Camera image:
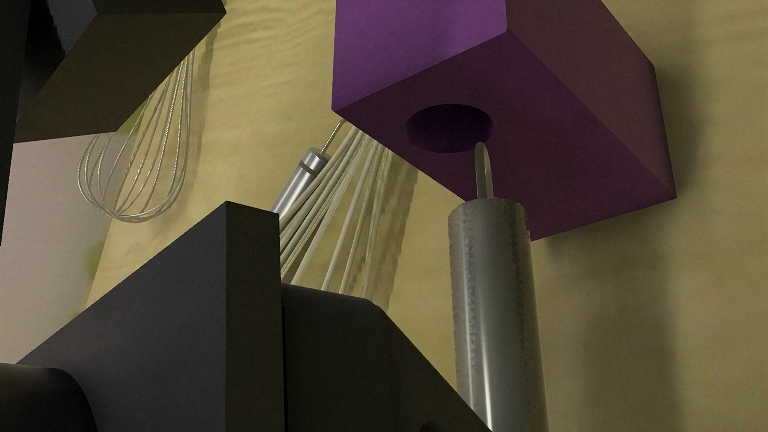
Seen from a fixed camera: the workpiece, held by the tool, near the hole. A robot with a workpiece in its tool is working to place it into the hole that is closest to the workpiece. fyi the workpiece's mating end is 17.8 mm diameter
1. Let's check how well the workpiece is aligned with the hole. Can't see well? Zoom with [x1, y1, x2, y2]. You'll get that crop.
[330, 112, 650, 432]
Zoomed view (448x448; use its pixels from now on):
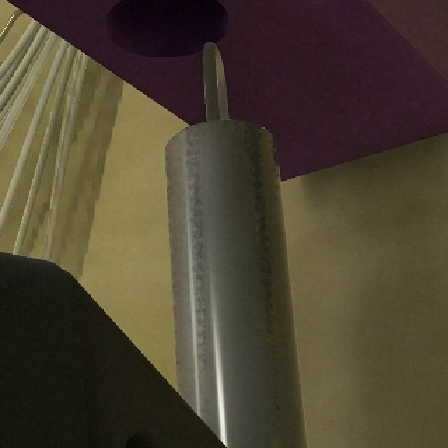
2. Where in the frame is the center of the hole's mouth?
x=166, y=24
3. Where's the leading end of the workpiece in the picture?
x=212, y=47
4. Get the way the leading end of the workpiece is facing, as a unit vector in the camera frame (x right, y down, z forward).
[-0.01, -0.88, 0.47]
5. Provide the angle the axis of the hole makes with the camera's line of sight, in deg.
57 degrees
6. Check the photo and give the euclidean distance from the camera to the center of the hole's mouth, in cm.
19.6 cm
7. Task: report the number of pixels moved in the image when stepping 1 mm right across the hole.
6.1
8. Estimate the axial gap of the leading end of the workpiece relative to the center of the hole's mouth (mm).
2.6 mm
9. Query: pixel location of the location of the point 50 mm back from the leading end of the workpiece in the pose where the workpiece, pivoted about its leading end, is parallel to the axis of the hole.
x=228, y=336
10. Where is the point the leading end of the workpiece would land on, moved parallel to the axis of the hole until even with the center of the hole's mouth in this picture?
x=211, y=33
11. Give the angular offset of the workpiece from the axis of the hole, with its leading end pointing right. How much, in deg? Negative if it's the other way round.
-1
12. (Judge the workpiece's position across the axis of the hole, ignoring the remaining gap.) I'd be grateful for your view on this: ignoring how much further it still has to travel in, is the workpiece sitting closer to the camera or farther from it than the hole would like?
farther
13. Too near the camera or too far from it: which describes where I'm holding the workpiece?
Too far from it.
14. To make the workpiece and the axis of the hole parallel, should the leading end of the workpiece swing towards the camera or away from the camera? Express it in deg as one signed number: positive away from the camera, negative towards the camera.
-1
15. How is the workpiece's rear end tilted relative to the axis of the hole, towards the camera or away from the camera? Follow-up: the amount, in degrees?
Towards, 1 degree
